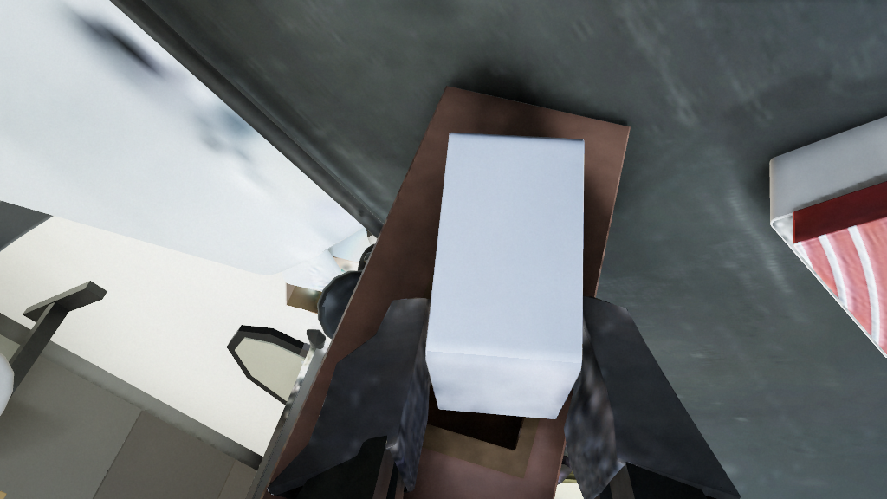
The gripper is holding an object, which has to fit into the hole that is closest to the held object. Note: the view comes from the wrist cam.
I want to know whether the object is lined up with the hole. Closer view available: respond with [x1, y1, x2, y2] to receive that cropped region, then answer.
[200, 9, 690, 499]
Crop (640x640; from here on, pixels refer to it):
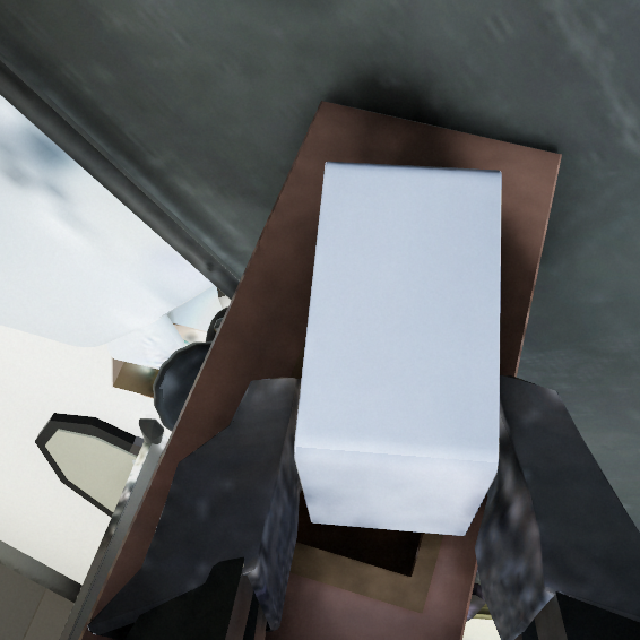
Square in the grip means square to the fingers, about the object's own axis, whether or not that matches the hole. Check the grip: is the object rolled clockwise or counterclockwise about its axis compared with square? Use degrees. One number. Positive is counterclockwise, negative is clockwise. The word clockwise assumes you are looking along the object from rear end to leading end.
-3
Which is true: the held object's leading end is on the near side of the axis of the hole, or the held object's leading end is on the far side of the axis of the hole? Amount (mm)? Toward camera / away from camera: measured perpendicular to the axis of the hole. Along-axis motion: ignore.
Far side, 2.0 mm
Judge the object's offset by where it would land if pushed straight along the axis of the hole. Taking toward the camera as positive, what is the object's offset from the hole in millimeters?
-2.0 mm
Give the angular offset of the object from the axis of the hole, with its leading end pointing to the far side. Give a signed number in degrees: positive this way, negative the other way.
10
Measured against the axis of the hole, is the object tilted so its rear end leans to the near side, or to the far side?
Near side
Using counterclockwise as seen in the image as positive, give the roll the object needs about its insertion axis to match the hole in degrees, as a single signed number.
-11
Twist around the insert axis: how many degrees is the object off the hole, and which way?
11°, counterclockwise
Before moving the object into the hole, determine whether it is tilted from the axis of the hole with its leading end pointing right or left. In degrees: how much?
Right, 2°
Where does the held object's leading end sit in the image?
(394, 404)
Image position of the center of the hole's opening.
(368, 433)
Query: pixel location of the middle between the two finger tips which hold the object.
(396, 387)
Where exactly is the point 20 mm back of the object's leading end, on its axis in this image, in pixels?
(399, 354)
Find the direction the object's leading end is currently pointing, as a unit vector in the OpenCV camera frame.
[0.05, 0.43, 0.90]
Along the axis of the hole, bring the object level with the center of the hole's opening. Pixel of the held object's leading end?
(390, 425)
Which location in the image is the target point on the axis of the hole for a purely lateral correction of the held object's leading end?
(371, 412)
